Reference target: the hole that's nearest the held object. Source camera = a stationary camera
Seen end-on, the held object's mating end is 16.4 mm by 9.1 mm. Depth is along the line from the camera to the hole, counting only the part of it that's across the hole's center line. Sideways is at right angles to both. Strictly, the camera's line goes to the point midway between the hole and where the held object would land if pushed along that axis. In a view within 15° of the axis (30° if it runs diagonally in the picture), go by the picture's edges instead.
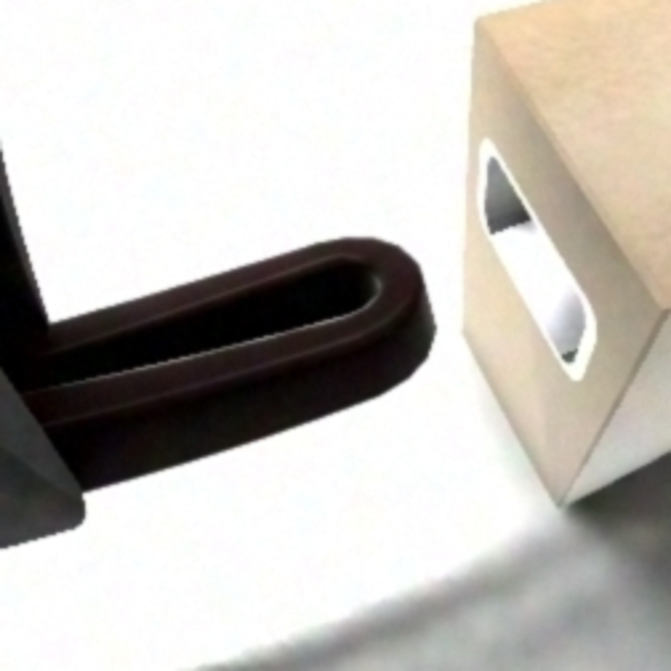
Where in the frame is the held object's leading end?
(426, 286)
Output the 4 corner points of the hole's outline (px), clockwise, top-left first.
(488, 145), (590, 313), (569, 372), (483, 221)
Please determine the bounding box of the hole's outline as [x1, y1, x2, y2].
[483, 145, 590, 372]
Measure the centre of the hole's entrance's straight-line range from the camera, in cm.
8.1 cm
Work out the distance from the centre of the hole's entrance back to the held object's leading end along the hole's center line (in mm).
12.4 mm
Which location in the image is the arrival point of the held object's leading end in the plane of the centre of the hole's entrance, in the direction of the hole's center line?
(541, 244)
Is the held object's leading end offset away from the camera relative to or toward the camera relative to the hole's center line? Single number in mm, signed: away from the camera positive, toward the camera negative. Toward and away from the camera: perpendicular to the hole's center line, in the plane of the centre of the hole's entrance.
-5.9
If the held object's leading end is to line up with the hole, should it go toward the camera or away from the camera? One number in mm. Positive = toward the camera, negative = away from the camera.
-5.9
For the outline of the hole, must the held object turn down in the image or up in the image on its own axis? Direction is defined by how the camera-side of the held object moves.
Down
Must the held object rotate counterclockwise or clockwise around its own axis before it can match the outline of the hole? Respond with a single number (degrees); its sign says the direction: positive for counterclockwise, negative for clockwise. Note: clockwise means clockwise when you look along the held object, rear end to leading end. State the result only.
-23
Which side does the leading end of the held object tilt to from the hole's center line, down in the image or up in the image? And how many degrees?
Up, 1°
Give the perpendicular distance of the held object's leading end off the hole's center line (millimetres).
6.0 mm
